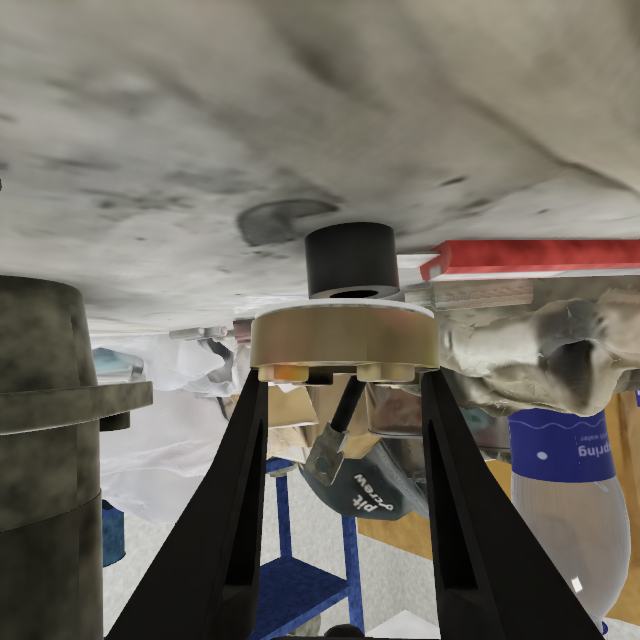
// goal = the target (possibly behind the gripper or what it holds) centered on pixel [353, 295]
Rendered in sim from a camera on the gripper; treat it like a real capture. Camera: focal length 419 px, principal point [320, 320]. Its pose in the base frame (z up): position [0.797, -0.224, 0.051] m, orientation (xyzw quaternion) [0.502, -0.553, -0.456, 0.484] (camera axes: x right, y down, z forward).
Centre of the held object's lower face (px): [343, 319]
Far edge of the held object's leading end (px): [345, 333]
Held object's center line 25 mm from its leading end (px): [343, 404]
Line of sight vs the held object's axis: 78.9°
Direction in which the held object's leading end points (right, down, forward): [0.01, -0.98, 0.19]
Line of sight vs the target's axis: 80.4°
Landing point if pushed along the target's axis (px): [341, 299]
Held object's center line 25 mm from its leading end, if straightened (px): [350, 404]

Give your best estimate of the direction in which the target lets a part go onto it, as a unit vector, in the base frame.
[0.00, 0.00, -1.00]

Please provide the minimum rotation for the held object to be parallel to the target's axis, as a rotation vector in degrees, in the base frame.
[5, -5, 0]

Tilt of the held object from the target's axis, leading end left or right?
Right

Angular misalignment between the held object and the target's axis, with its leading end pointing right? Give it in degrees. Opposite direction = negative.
4.6

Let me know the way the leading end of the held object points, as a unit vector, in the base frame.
[-0.08, -0.08, -0.99]

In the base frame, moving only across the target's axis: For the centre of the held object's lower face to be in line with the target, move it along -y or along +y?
-y

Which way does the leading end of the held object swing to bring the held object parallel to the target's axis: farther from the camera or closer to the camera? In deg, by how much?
4.8° closer

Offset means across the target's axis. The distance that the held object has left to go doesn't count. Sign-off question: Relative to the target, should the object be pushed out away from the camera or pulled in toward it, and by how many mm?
In toward the camera, 5.9 mm
